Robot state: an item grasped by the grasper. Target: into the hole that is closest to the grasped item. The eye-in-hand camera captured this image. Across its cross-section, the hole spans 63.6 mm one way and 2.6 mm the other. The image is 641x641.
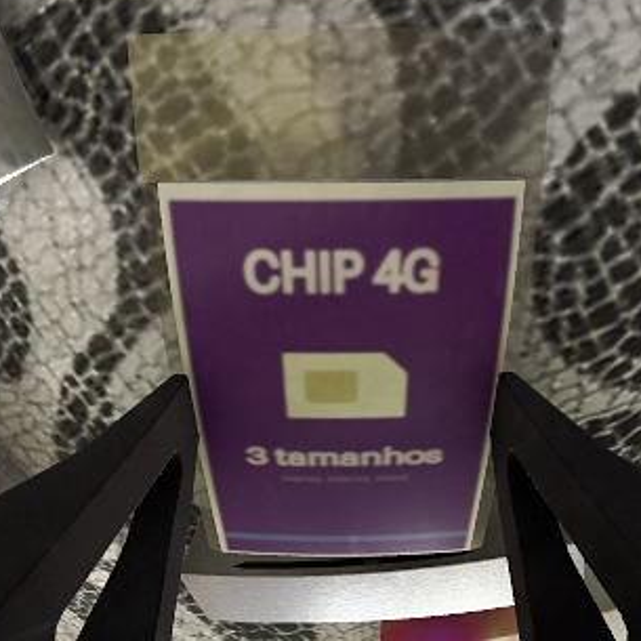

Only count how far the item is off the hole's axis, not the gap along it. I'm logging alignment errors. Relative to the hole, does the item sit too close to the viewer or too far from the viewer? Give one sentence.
It sits too close to the viewer.

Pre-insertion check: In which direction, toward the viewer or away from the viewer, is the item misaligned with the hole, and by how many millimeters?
Toward the viewer, 9.5 mm

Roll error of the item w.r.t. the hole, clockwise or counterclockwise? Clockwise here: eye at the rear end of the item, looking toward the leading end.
counterclockwise

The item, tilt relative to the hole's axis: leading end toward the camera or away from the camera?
away
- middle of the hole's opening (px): (348,562)
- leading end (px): (345,553)
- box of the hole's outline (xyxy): [232, 548, 473, 569]
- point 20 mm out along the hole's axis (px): (329,515)
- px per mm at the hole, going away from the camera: 2.8
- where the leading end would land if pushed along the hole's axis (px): (359,588)
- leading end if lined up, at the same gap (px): (334,527)
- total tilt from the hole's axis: 12.9°
